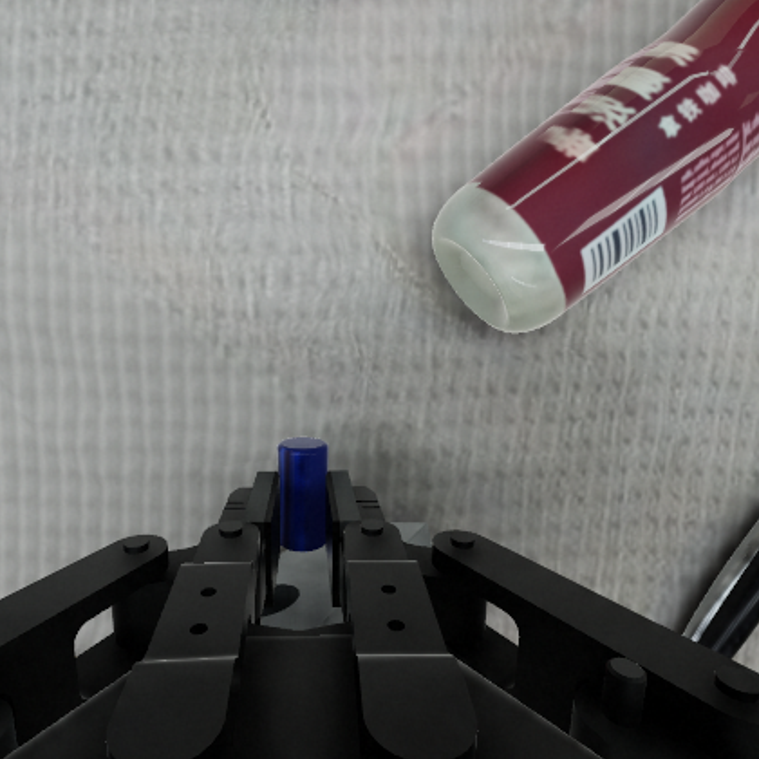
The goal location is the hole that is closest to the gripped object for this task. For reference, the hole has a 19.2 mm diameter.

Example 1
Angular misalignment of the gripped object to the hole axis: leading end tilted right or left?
left
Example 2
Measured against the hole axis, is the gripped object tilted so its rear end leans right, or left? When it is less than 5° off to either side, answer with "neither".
right
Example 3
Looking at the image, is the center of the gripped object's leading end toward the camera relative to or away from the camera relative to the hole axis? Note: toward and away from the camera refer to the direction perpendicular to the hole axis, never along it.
away
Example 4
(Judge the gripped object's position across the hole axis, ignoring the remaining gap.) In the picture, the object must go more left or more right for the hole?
More left
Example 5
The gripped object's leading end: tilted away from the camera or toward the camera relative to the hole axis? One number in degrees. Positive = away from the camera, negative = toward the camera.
8.1
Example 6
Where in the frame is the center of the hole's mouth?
(266, 600)
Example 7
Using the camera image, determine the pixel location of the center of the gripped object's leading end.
(302, 540)
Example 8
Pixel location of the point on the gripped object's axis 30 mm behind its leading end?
(302, 443)
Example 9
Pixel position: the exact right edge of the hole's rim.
(299, 591)
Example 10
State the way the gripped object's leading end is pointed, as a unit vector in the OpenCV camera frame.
[-0.01, 0.98, 0.19]
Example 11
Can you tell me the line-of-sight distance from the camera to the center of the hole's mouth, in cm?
16.4 cm
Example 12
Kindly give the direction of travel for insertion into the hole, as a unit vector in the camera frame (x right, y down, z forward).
[0.19, 0.98, 0.08]
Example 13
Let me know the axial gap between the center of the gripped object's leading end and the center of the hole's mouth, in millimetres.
13.2 mm
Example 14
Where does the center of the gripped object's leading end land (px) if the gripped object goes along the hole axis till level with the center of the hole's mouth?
(311, 583)
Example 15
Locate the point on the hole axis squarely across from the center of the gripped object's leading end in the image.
(257, 556)
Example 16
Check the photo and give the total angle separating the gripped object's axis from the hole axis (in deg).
13.1°
